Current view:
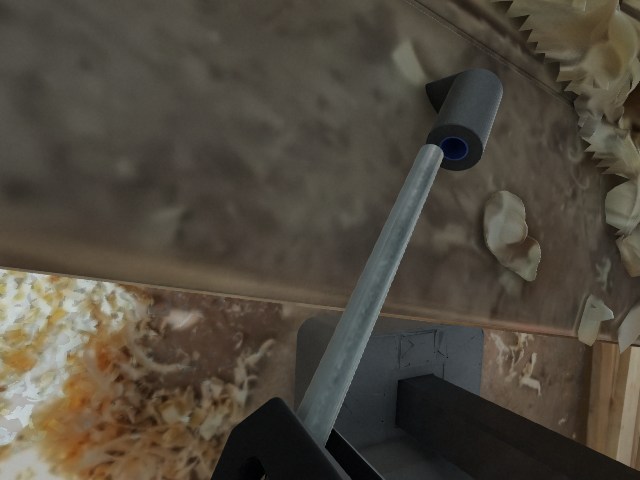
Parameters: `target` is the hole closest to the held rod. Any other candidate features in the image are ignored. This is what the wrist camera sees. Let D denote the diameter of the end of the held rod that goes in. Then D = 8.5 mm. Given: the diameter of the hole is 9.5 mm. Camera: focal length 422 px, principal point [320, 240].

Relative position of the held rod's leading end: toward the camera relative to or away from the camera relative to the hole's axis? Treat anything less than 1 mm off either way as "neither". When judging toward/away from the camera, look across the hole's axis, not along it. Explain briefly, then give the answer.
Leading end at [432, 152], hole at [453, 148]
Gap along the axis ≈ 12.5 mm
Pushed straight in, it lands at [441, 132]
Its miss has a component of 11.5 px toward the camera
Scale that way ≈ 2.27 px/mm
Offset = 11.5 / 2.27 = 5.1 mm
Answer: toward
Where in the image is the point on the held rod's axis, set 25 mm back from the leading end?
[411, 200]
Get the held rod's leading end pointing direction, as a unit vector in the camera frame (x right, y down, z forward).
[0.41, -0.72, 0.56]
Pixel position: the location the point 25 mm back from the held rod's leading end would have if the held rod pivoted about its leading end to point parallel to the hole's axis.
[411, 199]
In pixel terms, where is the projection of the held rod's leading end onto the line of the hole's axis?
[445, 169]
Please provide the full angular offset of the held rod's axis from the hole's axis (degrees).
1
